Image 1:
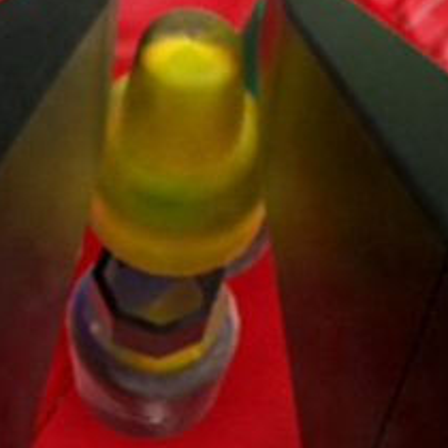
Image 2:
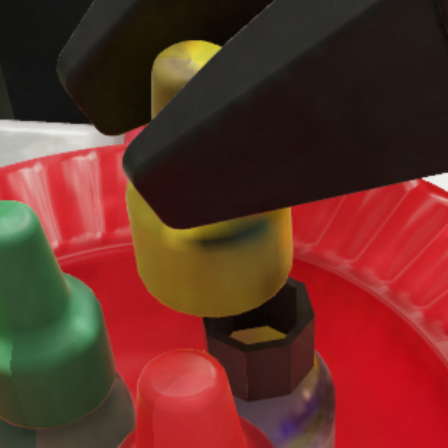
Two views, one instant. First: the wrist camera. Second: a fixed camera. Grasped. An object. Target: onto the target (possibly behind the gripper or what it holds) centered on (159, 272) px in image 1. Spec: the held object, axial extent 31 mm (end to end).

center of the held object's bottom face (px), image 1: (172, 197)
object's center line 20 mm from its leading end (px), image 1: (184, 107)
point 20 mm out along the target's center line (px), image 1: (168, 205)
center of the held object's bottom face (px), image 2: (215, 262)
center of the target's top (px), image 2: (256, 308)
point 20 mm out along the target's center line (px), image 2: (251, 198)
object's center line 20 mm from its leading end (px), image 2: (203, 138)
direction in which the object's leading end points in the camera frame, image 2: [0.05, 0.60, 0.80]
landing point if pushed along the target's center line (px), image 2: (219, 318)
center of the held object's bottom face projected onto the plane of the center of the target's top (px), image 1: (167, 233)
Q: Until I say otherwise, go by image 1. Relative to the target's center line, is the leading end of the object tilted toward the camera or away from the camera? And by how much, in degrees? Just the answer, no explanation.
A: 0°
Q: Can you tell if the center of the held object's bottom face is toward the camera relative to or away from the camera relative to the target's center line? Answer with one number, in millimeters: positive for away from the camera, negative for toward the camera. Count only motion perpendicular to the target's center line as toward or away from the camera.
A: 5.4
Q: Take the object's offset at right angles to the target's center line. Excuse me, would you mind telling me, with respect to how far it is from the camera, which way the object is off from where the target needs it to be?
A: Too far from the camera
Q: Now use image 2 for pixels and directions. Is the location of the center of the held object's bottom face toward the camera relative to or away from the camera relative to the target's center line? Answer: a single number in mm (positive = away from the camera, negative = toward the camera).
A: -1.6
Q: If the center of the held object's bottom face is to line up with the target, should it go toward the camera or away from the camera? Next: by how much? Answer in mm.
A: 1.6 mm away
